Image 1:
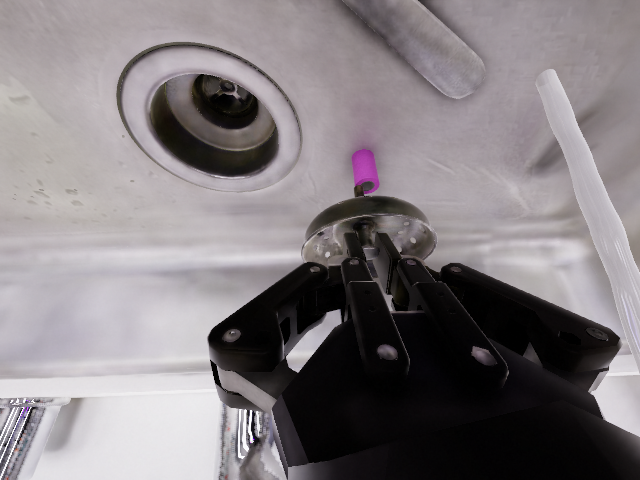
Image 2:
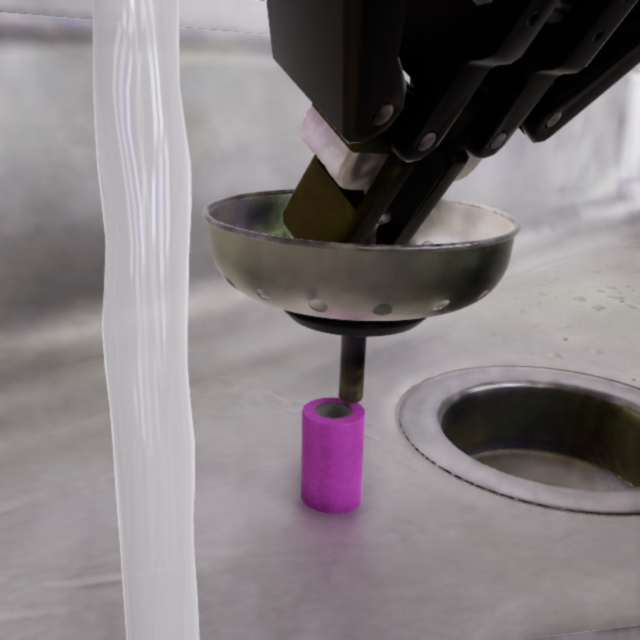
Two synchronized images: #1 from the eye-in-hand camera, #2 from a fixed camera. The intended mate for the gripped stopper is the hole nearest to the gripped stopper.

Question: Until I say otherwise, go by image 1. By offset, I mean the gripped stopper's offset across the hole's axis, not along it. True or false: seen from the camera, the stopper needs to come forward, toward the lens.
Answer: False

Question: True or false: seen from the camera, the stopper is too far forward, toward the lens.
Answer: True

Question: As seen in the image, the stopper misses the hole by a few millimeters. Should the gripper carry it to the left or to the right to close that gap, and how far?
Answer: To the right, 6 mm
